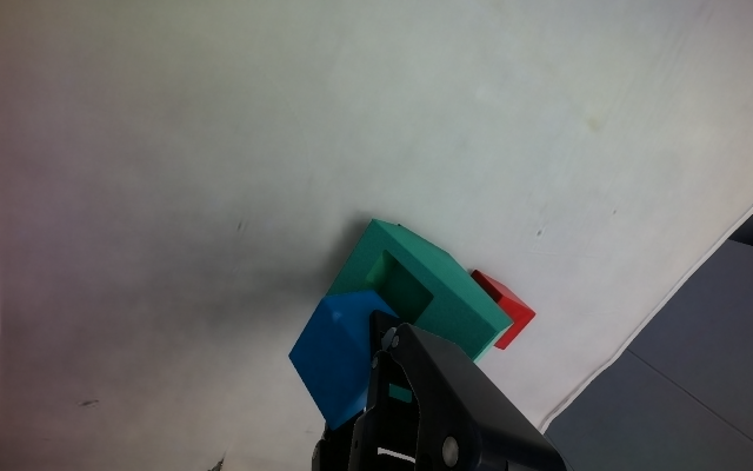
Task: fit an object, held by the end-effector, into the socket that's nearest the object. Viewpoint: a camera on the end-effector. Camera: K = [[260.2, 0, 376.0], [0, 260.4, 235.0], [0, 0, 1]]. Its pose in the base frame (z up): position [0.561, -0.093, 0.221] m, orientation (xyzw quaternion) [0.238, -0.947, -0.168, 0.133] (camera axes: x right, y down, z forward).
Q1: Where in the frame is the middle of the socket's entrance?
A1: [388, 298]
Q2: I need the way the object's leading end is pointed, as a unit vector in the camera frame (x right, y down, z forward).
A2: [0.58, 0.08, 0.81]
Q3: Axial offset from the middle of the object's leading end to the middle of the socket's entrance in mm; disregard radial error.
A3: 4.2 mm
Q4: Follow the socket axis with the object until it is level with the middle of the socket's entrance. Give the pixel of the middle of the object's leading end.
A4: [381, 338]
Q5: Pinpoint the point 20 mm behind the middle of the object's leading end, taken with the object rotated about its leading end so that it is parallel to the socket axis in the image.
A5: [359, 345]
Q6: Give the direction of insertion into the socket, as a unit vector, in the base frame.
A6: [-0.83, 0.00, -0.56]
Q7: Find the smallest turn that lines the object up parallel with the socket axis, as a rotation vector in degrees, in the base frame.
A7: [0, 4, -1]
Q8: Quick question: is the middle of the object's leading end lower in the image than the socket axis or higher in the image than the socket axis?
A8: Lower
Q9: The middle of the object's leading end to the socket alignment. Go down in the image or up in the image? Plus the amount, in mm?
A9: 25.9 mm up
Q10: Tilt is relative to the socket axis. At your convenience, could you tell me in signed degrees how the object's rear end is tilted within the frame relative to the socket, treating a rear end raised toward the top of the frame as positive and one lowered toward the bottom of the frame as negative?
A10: -3°
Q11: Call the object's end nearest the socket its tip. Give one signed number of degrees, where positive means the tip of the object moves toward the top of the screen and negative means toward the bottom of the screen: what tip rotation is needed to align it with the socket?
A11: -3
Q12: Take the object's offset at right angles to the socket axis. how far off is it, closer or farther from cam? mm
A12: farther, 12.9 mm
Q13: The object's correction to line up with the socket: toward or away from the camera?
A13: Toward
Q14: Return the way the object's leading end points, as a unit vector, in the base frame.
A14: [-0.79, -0.01, -0.61]
